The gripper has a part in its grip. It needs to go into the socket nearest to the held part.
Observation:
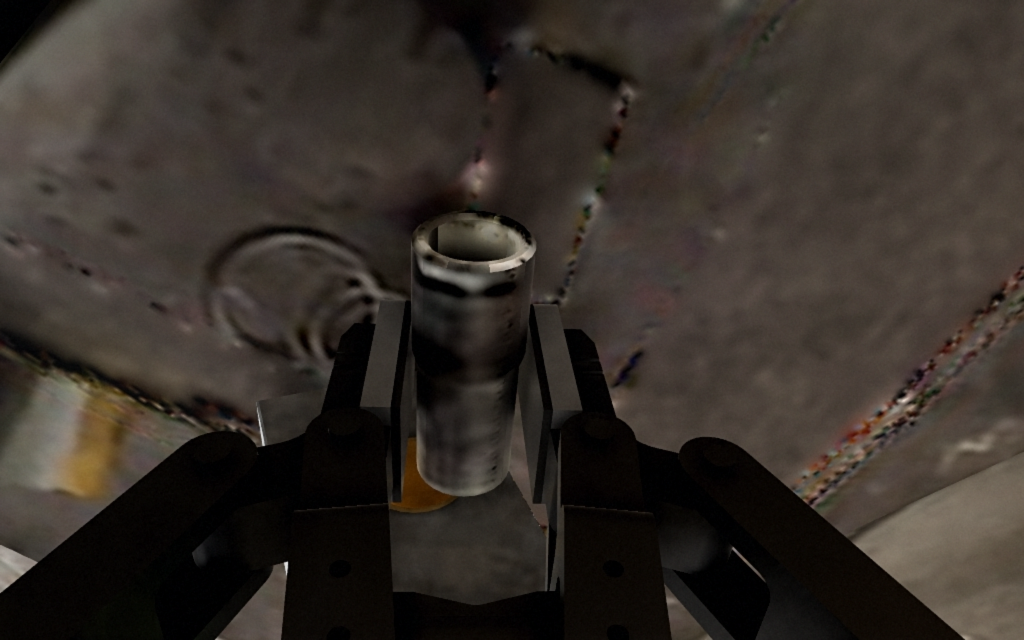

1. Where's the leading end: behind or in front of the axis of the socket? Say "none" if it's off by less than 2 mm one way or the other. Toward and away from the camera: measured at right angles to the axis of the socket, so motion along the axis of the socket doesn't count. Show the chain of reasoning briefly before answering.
Leading end at (463, 465), socket at (416, 472)
Gap along the axis ≈ 7.7 mm
Pushed straight in, it lands at (462, 489)
Its miss has a component of 16.7 px toward the viewer
Scale that way ≈ 3.09 px/mm
Offset = 16.7 / 3.09 = 5.4 mm
Answer: in front
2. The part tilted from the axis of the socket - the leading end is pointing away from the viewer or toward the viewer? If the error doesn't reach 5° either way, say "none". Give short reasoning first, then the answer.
If it were straight, the part would be seen about 46° from end-on
It's seen about 45° from end-on
Its rear end leans 46 - 45 = 1° toward the viewer, so its leading end points away from the viewer
Answer: none
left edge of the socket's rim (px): (368, 472)
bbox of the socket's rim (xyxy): [369, 441, 463, 507]
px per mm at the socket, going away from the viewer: 3.0
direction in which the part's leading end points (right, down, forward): [-0.07, 0.82, 0.56]
